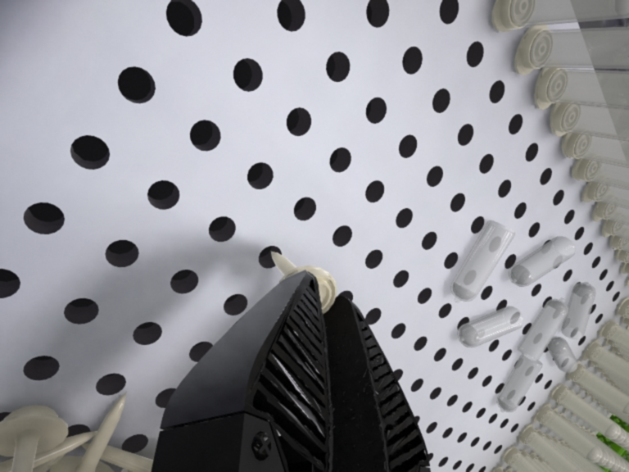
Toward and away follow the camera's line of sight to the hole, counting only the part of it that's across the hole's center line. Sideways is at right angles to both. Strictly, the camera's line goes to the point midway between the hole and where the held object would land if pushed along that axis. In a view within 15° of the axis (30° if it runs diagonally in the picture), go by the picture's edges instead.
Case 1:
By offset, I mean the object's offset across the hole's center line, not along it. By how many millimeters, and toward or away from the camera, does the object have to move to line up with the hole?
2.2 mm away from the camera.
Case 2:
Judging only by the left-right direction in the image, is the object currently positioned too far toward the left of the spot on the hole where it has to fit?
No
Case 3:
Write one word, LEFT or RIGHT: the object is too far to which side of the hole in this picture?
RIGHT
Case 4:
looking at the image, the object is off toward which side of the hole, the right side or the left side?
the right side
